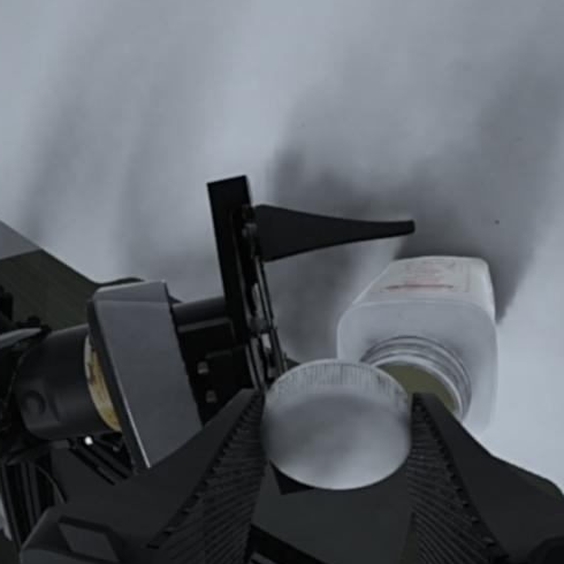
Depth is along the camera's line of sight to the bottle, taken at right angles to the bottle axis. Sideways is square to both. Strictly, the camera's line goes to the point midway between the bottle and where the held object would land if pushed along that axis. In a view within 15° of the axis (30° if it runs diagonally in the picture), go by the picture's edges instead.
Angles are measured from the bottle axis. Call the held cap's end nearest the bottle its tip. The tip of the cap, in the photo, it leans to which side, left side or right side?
left
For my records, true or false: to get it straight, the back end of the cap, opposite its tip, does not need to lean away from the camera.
True
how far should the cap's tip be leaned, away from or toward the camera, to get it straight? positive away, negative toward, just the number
+9°
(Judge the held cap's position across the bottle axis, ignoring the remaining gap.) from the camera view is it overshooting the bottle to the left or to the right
to the left
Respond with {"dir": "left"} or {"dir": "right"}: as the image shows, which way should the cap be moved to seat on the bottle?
{"dir": "right"}
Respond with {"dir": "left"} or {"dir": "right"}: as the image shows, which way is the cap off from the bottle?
{"dir": "left"}
